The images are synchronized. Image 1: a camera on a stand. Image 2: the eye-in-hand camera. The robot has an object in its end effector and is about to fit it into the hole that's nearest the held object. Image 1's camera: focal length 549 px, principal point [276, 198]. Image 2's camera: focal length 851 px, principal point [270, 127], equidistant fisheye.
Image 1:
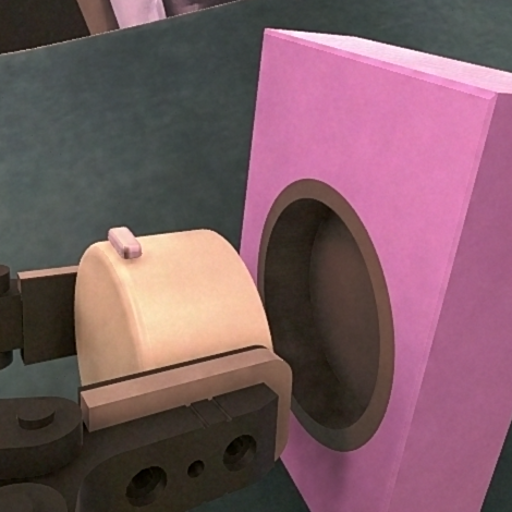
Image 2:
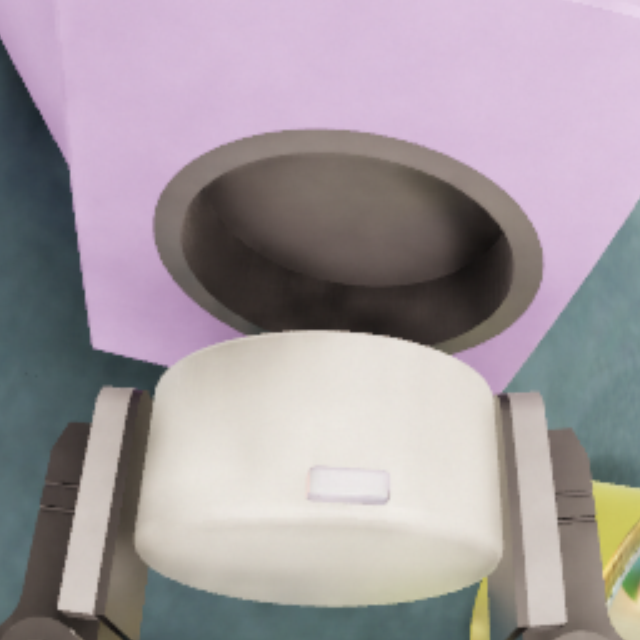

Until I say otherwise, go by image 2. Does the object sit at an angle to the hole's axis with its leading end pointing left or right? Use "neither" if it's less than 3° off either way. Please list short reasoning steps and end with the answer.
Leading end at [323, 412]
20 mm back along its center line: [319, 530]
If it were straight, that would be at [303, 528]
The difference has a component of 15.8 px right
At about 6.66 px/mm, that's 15.8 / 6.66 = 2.4 mm
Its back end leans asin(2.4 / 20) = 7° that way, so its leading end points left
=> left

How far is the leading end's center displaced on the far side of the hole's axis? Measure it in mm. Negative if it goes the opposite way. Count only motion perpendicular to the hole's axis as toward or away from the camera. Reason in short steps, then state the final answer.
Image 2: leading end at [323, 412], hole at [344, 267]
Image 1: leading end at [215, 341], hole at [311, 310]
Let g be the gap along the axis, d the offset away from image 2's camera, and s the offset to the right in image 2
s ≈ 0.5 mm
In image 2 it looks 23.8 mm out along the axis: 0.82 g + 0.57 d = 23.8
In image 1 it looks 3.7 mm across the axis (down is positive): 0.86 d + 0.52 s = 3.7
Solving: g = 26.2 mm, d = 4.0 mm
=> 4.0
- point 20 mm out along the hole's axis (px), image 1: [240, 321]
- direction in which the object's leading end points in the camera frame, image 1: [0.84, -0.08, 0.54]
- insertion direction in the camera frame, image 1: [0.90, -0.05, 0.44]
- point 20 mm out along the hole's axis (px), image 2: [328, 367]
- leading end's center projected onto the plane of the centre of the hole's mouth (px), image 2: [345, 280]
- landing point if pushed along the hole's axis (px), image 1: [310, 325]

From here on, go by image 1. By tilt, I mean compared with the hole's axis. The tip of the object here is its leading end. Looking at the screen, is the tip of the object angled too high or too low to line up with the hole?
Too high

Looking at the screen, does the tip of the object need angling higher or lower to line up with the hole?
Lower

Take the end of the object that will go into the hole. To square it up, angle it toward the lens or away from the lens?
Toward the lens

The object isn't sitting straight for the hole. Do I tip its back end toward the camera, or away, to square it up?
Away
